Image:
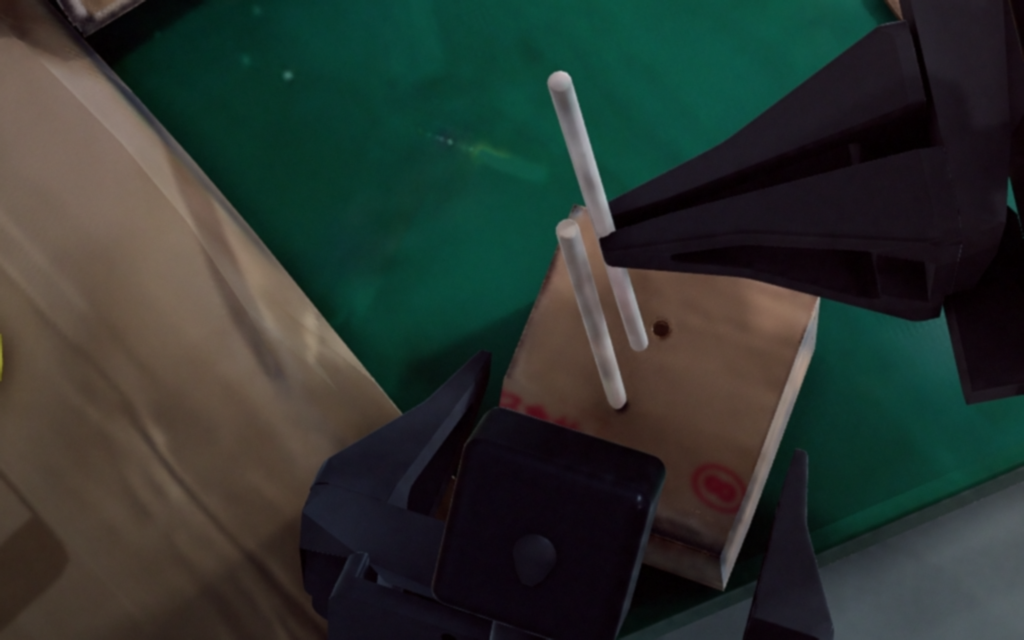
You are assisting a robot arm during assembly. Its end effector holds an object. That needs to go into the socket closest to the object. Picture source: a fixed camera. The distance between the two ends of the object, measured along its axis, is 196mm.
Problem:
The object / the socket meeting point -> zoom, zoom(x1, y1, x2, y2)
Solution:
zoom(590, 290, 690, 390)
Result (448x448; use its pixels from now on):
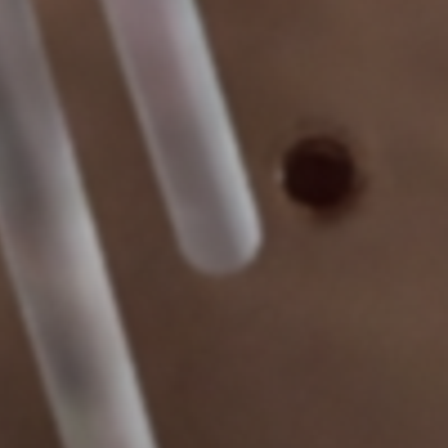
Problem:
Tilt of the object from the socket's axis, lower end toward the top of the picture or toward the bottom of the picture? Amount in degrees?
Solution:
up, 1°
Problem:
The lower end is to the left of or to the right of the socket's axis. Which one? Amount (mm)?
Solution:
left, 5.8 mm
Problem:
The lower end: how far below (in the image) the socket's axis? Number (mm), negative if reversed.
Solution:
+6.9
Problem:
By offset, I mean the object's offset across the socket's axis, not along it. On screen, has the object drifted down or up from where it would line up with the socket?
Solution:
Down
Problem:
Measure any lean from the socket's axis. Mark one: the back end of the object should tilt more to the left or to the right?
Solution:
right
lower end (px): (220, 239)
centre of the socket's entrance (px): (317, 173)
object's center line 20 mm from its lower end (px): (194, 152)
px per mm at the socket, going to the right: 16.8
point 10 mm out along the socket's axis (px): (317, 128)
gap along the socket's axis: 11.2 mm
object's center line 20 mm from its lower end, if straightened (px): (217, 148)
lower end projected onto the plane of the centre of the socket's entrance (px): (222, 287)
